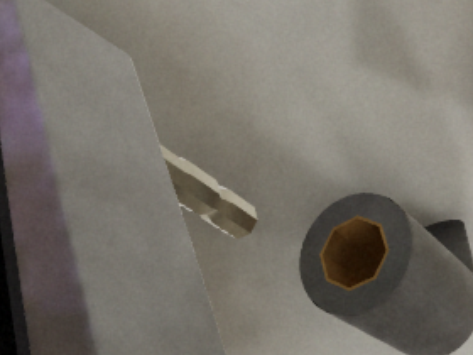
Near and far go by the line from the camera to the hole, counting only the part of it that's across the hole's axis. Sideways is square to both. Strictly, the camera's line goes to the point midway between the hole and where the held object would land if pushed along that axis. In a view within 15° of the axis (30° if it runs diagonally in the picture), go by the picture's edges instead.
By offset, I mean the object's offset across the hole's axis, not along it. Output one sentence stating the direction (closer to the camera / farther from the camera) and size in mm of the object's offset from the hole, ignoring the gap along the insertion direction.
The object is 13.0 mm farther from the camera.

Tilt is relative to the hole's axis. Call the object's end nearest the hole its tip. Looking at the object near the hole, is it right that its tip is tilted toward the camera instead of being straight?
No

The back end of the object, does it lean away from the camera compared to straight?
No
